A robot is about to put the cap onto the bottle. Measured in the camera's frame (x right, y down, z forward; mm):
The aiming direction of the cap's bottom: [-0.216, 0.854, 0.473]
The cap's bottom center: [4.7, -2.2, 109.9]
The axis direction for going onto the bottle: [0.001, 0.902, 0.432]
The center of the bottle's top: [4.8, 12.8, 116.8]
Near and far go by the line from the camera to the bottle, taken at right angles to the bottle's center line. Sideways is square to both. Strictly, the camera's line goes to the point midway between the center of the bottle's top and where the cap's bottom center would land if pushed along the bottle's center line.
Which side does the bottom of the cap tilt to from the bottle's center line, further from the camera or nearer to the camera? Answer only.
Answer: Further
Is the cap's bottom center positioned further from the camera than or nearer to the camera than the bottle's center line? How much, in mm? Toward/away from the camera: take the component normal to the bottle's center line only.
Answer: Further, 0.3 mm
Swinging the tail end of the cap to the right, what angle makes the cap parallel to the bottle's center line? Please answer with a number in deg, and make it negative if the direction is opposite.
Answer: -13
